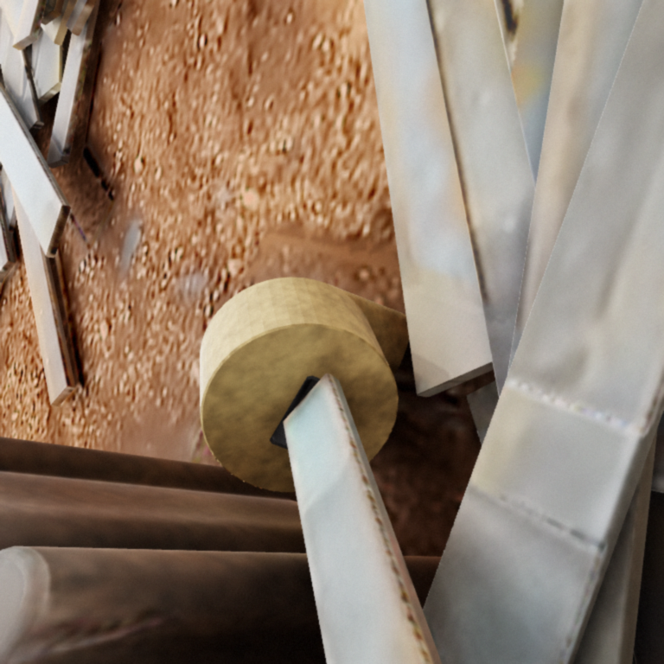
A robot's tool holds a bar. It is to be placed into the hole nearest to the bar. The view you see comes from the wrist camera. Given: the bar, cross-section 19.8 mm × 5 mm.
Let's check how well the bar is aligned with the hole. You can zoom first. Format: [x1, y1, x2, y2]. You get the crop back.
[220, 270, 530, 580]
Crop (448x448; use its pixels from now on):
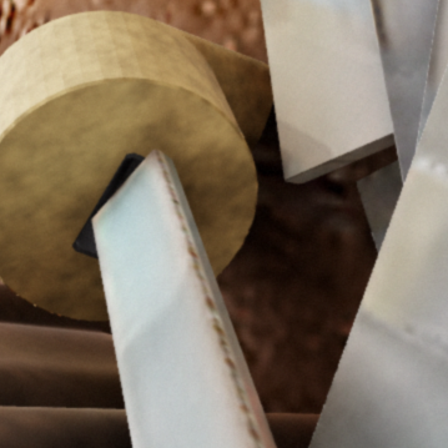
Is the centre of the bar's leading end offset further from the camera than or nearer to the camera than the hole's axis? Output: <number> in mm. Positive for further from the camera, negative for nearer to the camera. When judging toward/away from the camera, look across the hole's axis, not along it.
-5.8
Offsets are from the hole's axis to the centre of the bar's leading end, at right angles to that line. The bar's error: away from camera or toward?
Toward the camera.
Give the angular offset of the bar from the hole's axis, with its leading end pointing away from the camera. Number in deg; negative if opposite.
5
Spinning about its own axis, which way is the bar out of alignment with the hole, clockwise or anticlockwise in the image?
It's out clockwise.
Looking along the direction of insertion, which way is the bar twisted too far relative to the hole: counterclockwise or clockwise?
clockwise
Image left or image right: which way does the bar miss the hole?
Image right
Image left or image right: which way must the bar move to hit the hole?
Image left
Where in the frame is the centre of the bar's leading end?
(132, 191)
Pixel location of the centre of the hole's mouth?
(118, 208)
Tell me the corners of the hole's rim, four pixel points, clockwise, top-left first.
(127, 155), (163, 169), (109, 258), (73, 245)
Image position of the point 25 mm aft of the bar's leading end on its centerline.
(149, 258)
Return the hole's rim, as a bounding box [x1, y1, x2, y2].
[73, 155, 163, 258]
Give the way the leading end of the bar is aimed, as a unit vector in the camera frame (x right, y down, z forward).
[-0.15, -0.37, 0.92]
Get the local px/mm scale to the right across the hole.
5.1
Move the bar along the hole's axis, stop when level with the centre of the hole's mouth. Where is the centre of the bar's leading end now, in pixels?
(129, 180)
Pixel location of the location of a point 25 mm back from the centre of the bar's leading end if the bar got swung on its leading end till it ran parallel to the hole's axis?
(151, 268)
